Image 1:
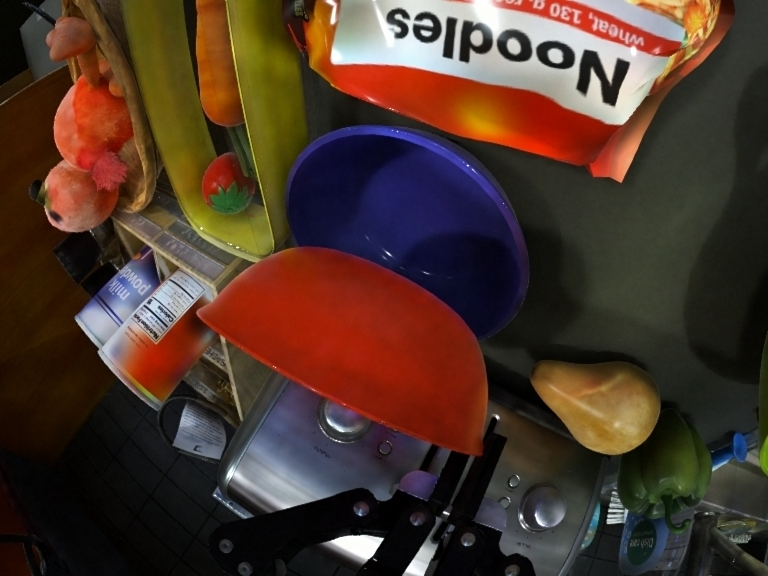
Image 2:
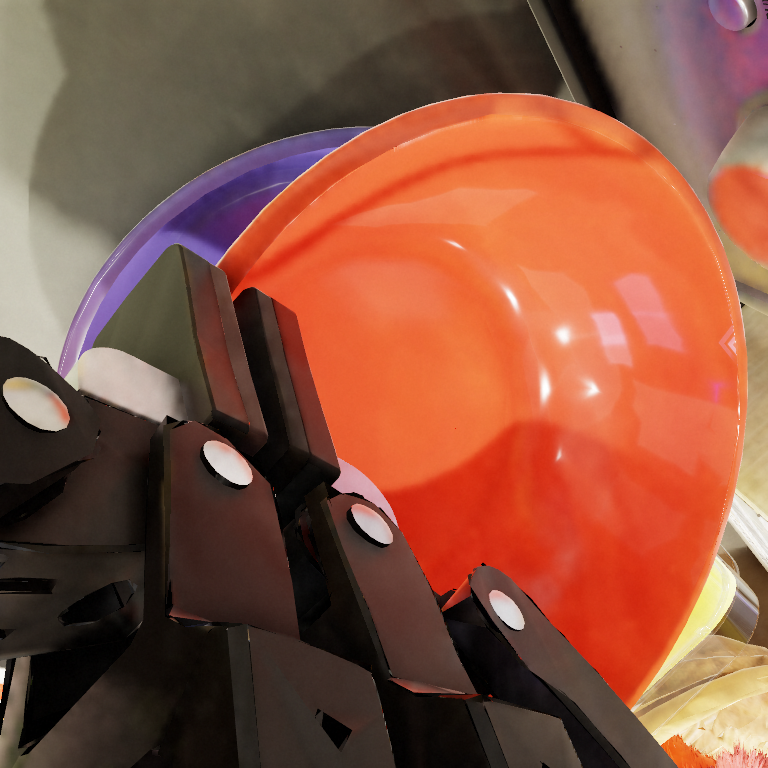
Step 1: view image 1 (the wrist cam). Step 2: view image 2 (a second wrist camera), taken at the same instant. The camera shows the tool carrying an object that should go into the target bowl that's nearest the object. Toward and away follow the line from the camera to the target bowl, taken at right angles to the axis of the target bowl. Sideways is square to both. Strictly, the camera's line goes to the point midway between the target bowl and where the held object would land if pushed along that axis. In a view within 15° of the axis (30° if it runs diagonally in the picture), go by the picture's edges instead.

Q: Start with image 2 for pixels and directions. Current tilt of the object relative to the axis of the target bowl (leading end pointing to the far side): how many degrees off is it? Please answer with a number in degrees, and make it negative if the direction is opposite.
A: +8
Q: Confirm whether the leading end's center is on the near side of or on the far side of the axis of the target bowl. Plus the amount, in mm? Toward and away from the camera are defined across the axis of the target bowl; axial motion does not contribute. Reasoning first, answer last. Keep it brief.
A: Image 2: leading end at [370, 435], target bowl at [350, 408]
Image 1: leading end at [382, 298], target bowl at [390, 258]
Let g be the gap along the axis, d the offset away from image 2's camera, and s the offset to the right in image 2
s ≈ 0.8 mm
In image 2 it looks 7.6 mm out along the axis: 0.6 g + 0.8 d = 7.6
In image 1 it looks 8.1 mm across the axis (right is positive): -1.0 d + 0.05 s = 8.1
Solving: g = 23.4 mm, d = -8.1 mm
=> Near side, 8.1 mm
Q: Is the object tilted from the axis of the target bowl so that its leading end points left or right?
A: Left
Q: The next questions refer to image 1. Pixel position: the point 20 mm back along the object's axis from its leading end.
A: [363, 335]
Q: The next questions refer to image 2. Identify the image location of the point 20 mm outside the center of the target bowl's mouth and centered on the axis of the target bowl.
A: [375, 452]
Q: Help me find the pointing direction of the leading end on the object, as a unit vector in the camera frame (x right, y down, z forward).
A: [-0.55, -0.21, 0.81]
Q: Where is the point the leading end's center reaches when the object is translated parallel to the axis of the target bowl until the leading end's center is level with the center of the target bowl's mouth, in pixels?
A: [340, 384]
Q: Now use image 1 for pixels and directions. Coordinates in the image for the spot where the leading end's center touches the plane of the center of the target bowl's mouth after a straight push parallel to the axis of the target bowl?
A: [402, 267]
